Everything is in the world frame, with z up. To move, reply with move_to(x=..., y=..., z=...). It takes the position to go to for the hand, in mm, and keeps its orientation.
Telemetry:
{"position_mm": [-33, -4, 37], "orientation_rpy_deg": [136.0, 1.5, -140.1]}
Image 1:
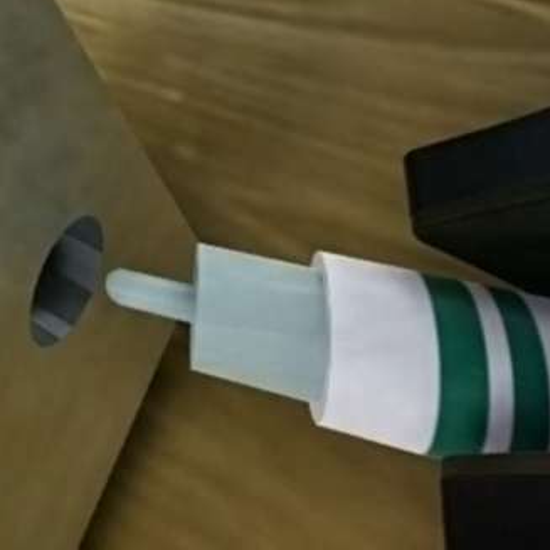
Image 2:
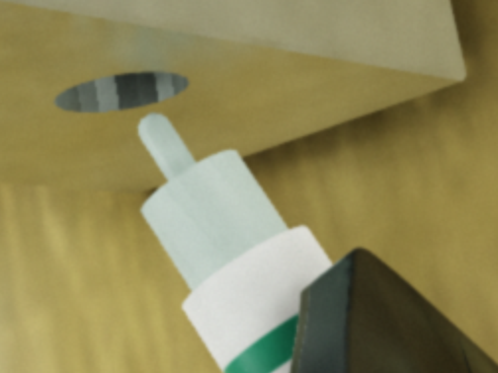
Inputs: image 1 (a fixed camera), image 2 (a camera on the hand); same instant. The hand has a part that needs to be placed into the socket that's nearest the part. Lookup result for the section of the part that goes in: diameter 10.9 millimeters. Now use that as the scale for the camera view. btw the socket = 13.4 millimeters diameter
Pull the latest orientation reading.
[136.0, 1.5, -140.1]
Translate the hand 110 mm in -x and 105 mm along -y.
move_to(x=-143, y=-109, z=37)
